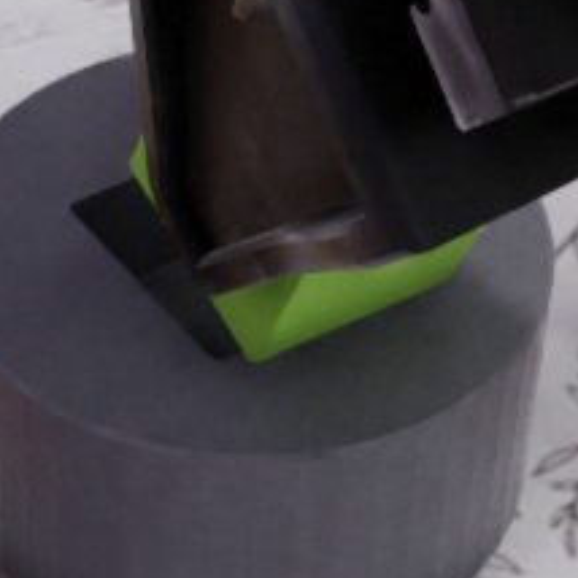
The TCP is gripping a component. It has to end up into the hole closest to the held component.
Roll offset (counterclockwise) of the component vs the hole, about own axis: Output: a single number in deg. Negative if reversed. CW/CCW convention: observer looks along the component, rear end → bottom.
-1

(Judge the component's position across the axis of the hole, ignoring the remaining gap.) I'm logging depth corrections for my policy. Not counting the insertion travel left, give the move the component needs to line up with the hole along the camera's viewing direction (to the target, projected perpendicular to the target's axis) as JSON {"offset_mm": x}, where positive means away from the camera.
{"offset_mm": 4.6}

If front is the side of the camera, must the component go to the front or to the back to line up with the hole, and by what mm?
To the back, 4.6 mm.

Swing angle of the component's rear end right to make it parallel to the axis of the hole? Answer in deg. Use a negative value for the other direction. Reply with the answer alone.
-14

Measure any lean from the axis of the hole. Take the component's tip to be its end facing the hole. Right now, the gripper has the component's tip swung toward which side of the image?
Left

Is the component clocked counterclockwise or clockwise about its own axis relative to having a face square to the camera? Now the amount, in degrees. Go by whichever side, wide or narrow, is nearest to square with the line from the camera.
Clockwise, 34 degrees

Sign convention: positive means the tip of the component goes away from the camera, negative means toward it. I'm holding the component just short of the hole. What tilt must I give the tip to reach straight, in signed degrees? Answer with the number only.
-16
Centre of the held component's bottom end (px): (289, 224)
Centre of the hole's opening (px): (249, 233)
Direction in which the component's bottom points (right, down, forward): [-0.35, 0.43, 0.83]
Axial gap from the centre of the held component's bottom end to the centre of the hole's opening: 5.8 mm
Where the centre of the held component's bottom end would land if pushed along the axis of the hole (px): (287, 265)
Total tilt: 21 degrees
